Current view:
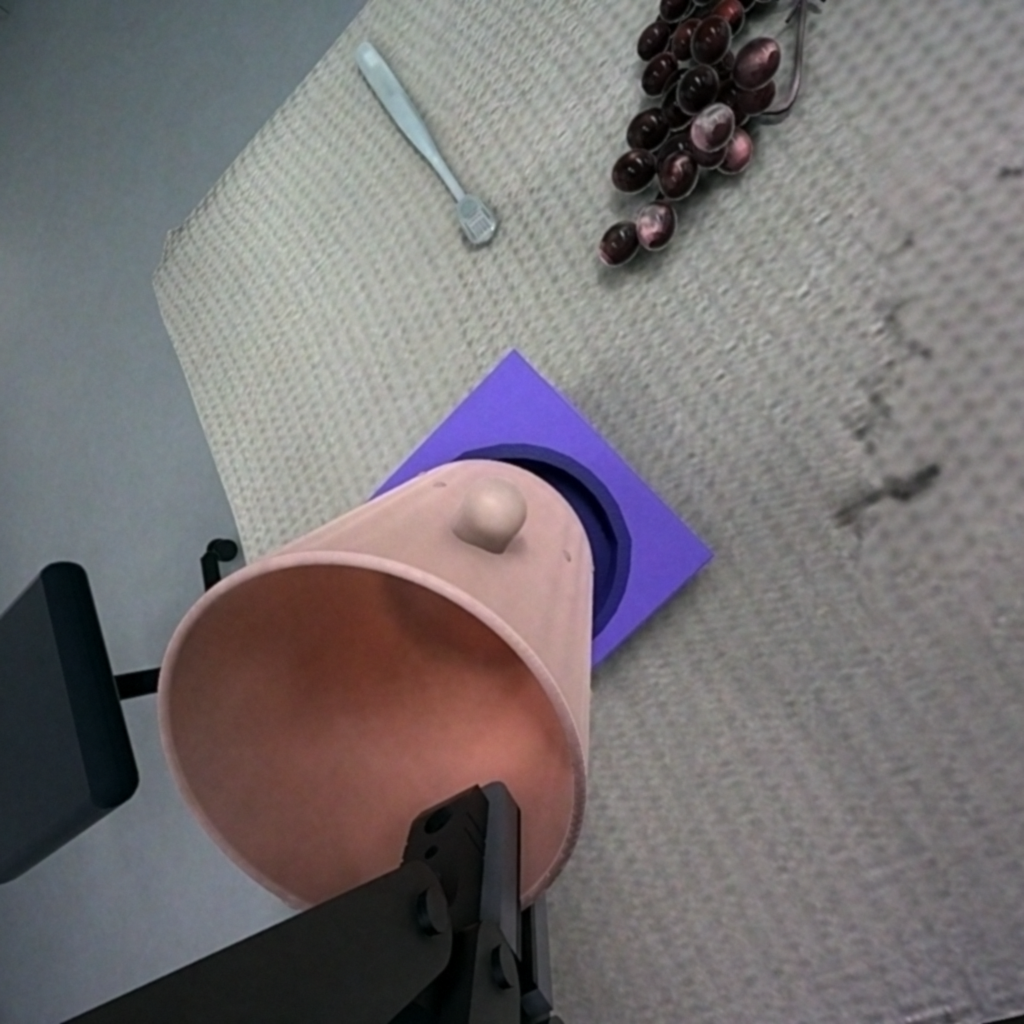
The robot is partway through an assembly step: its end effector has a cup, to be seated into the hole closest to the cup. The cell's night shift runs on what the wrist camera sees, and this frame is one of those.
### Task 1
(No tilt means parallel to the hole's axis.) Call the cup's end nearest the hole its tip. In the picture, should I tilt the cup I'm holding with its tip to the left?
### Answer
Yes
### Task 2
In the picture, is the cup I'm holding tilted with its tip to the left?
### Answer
No
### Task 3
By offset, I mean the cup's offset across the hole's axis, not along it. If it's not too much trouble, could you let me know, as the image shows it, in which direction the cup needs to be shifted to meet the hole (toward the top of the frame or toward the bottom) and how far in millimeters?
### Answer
Toward the bottom of the frame, 4 mm
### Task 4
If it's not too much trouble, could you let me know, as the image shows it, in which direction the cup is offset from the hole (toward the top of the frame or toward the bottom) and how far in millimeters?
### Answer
Toward the top of the frame, 4 mm
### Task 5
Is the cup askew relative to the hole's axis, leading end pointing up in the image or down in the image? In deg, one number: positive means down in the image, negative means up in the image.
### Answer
-7
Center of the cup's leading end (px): [483, 565]
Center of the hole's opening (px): [515, 559]
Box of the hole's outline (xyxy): [411, 457, 617, 657]
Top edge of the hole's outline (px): [515, 455]
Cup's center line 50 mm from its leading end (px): [439, 635]
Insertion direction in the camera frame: [-0.01, -0.15, 0.99]
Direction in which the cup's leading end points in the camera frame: [0.18, -0.27, 0.95]
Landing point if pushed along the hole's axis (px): [486, 550]
